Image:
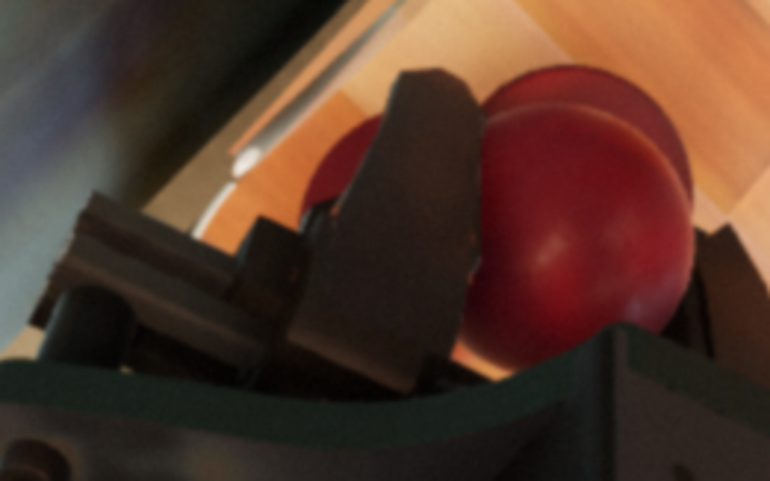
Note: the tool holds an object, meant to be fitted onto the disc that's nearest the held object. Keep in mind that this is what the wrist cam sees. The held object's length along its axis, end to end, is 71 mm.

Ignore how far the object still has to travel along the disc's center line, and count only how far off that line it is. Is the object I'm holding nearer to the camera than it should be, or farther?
It's nearer than it should be.
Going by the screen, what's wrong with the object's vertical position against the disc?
It's low
